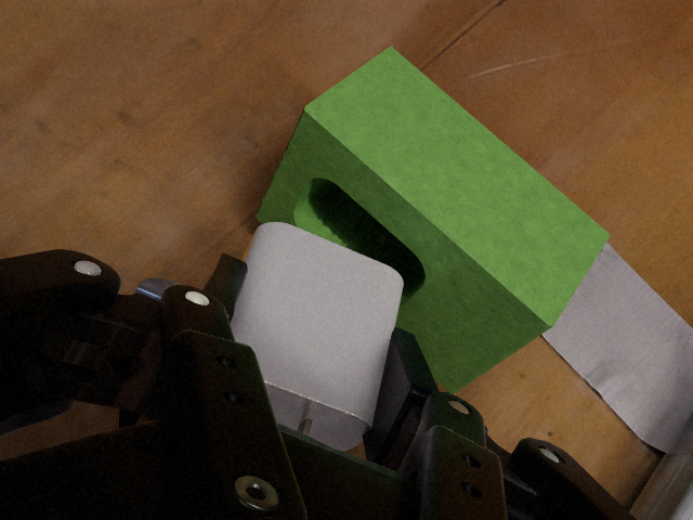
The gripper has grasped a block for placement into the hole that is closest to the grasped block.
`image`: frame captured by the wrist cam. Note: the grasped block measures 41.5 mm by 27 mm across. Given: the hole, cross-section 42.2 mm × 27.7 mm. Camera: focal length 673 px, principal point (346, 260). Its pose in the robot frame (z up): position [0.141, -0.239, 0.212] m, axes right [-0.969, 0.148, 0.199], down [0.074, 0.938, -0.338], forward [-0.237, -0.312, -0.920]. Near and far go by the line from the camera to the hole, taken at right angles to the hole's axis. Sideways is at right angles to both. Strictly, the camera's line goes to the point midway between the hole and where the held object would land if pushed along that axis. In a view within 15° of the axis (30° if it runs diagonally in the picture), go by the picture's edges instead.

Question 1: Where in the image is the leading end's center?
(323, 269)
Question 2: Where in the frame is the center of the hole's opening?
(356, 245)
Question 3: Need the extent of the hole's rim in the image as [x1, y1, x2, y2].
[293, 178, 424, 307]
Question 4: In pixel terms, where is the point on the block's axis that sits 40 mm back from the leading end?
(282, 407)
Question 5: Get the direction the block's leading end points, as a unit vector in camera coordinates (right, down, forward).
[0.22, -0.79, 0.57]
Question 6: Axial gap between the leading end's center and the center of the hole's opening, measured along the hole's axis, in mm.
14 mm
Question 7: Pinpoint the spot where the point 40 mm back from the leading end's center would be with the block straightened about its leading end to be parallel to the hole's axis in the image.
(221, 368)
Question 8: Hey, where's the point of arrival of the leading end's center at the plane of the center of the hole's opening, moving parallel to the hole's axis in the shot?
(352, 241)
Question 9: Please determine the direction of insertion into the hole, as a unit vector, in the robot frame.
[-0.74, -0.63, -0.24]
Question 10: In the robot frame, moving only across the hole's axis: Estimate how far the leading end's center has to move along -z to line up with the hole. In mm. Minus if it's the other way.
0
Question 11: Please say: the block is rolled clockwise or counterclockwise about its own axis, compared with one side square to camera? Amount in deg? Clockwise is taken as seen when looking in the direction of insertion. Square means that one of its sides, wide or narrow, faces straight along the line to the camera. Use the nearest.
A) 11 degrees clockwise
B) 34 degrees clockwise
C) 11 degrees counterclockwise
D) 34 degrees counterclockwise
A
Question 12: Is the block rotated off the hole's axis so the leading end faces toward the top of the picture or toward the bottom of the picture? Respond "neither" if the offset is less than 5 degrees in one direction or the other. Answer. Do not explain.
Up
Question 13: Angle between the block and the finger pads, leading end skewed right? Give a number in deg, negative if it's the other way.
-1
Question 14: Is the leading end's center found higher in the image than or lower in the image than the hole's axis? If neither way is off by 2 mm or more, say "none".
none
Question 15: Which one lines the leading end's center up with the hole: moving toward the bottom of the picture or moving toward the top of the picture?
Down
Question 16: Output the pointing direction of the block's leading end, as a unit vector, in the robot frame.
[-0.41, -0.89, -0.21]
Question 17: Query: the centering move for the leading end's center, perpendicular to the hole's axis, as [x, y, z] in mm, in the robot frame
[-0.9, 1.2, -0.3]
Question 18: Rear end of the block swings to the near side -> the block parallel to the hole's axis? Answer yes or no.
No
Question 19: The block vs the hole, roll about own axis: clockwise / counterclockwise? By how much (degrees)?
Clockwise, 1 degree
